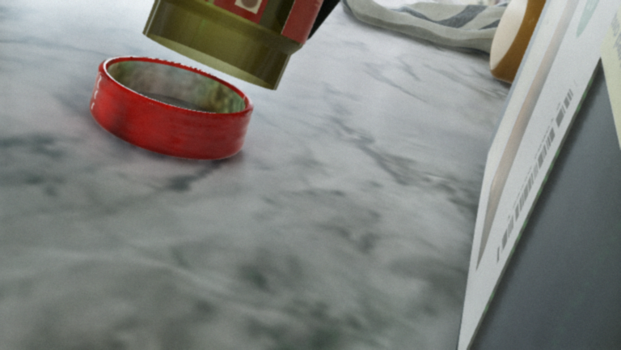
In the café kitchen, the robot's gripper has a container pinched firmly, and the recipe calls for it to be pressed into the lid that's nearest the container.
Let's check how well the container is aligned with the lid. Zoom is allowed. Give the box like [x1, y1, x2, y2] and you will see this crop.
[70, 0, 400, 330]
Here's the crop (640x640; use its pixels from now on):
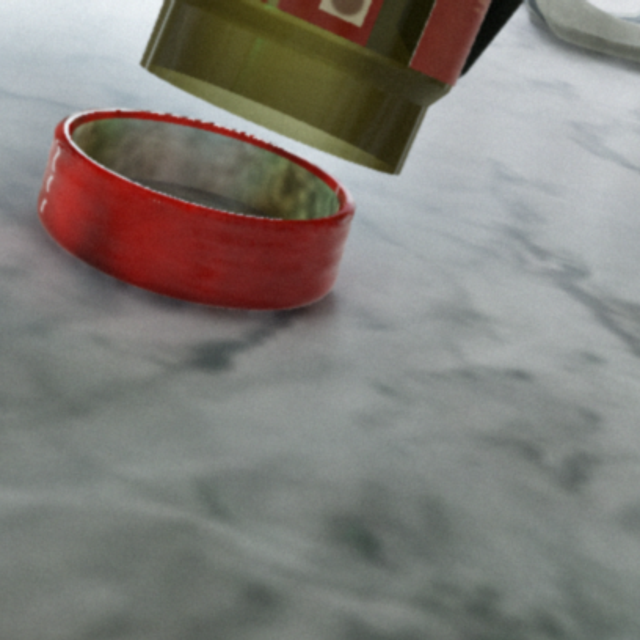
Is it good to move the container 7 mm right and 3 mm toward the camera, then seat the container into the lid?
Not yet. That move goes the wrong way. Tilt the container's back end 7° left and 10° toward the camera, pivoting on its leading end. Shift the container 7 mm left and 3 mm toward the camera. Then slide it straight in.
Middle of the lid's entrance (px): (211, 162)
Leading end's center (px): (272, 119)
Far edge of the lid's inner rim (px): (222, 127)
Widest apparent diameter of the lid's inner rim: 288 px
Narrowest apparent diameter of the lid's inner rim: 82 px
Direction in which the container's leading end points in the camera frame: [-0.40, 0.90, 0.16]
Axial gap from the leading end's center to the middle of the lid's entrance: 8 mm
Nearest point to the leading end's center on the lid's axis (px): (224, 110)
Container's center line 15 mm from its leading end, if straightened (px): (299, 19)
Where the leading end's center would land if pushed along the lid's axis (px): (259, 170)
